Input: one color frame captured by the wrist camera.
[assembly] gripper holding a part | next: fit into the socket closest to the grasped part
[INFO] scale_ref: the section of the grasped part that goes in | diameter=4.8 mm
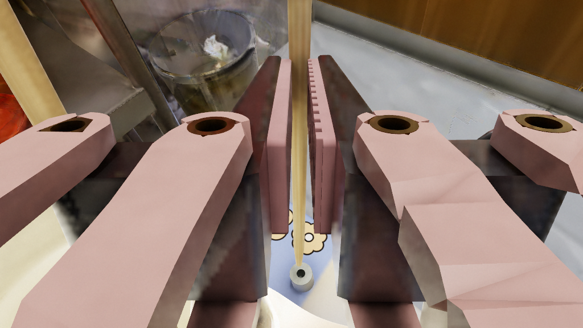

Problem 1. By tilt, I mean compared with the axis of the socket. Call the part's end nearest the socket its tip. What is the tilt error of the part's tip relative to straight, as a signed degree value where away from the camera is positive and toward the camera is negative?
-3°
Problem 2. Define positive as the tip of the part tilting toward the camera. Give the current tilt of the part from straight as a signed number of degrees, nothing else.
3
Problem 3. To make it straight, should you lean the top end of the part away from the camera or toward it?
toward
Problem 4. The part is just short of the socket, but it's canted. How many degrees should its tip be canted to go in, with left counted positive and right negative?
-7°
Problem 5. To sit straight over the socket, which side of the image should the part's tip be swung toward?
Right
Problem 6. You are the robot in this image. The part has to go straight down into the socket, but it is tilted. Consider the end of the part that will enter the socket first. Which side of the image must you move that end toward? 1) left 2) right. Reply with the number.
2
